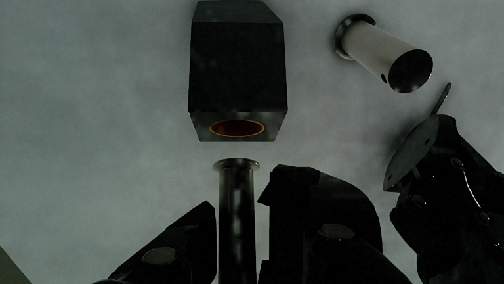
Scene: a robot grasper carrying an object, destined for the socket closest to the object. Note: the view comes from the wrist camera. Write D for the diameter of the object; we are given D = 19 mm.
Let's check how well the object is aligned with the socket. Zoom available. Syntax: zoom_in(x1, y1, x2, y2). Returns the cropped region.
zoom_in(90, 44, 330, 284)
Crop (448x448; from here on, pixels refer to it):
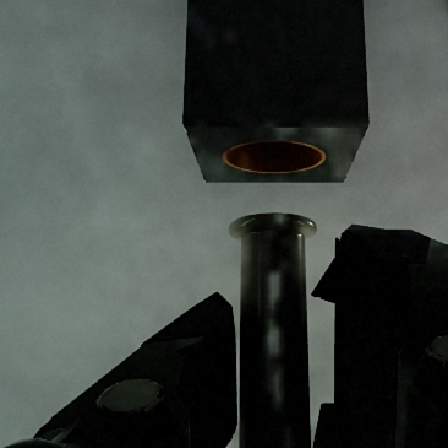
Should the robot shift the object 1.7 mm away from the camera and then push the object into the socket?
Not yet. Tilt the object's tail end 4° away from the camera, pivoting on its leading end. Then make that move, and slide it straight in.
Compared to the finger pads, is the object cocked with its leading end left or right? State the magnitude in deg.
0°
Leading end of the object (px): (272, 223)
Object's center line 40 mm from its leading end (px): (274, 424)
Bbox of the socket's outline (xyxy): [226, 141, 321, 172]
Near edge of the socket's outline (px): (274, 141)
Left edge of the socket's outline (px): (226, 158)
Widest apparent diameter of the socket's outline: 95 px
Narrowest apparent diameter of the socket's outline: 30 px
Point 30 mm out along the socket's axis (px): (274, 293)
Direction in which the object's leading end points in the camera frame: [-0.03, -0.94, 0.33]
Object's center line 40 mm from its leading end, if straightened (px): (273, 423)
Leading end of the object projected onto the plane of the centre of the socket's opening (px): (272, 155)
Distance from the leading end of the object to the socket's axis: 1.7 mm
